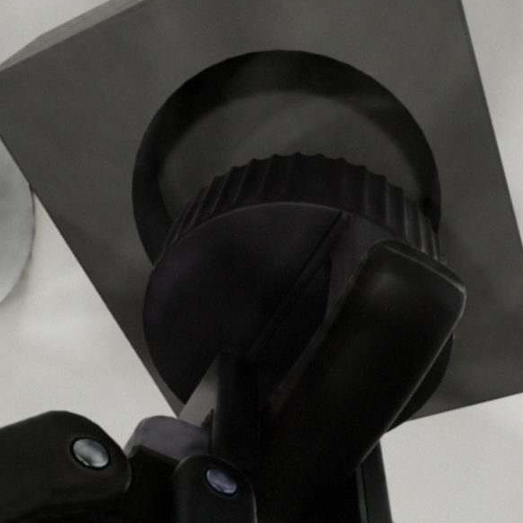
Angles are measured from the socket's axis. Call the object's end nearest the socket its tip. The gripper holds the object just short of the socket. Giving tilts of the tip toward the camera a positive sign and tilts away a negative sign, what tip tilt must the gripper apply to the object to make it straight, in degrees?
-4°
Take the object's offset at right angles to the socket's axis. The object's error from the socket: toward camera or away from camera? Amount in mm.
Away from camera, 14.3 mm.
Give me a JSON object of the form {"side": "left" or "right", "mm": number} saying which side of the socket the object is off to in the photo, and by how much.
{"side": "right", "mm": 7.7}
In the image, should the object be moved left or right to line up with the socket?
Left
